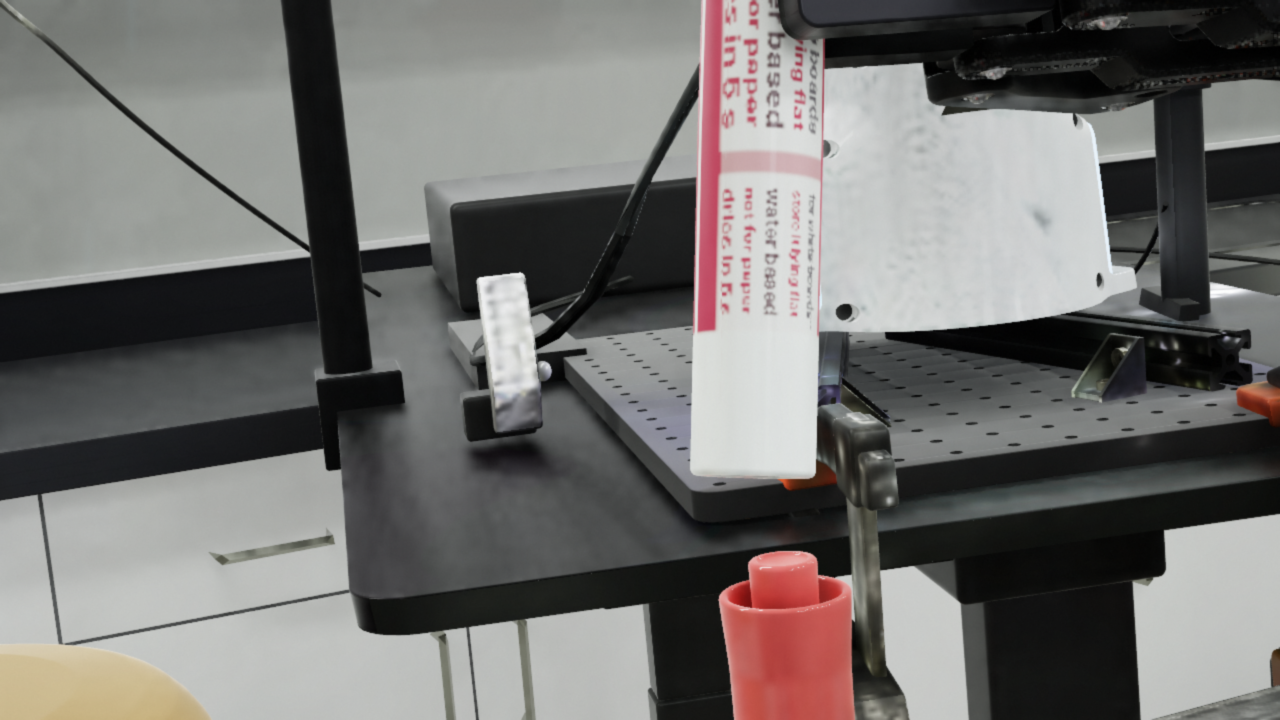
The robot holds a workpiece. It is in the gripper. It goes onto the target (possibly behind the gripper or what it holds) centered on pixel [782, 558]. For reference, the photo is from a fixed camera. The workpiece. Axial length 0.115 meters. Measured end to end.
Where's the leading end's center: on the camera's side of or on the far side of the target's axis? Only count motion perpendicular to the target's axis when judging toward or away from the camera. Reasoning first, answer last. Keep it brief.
Leading end at [752, 477], target at [782, 558]
Gap along the axis ≈ 13.7 mm
Pushed straight on, it lands at [760, 575]
Its miss has a component of 14.9 px towards the camera
Scale that way ≈ 1.92 px/mm
Offset = 14.9 / 1.92 = 7.8 mm
Answer: Camera's side
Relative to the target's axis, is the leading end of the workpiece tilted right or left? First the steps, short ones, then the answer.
Leading end at [752, 477]
50 mm back along its center line: [760, 112]
If it were straight, that would be at [724, 104]
The difference has a component of 36.4 px right
At about 7.47 px/mm, that's 36.4 / 7.47 = 4.9 mm
Its top leans asin(4.9 / 50) = 6° that way, so its leading end points left
Answer: Left
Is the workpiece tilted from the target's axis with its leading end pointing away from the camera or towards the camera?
Towards
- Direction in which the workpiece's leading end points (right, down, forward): [-0.03, 1.00, -0.09]
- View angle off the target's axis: 75 deg
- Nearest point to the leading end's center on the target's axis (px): [775, 463]
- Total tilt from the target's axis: 15 deg
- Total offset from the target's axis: 8.4 mm
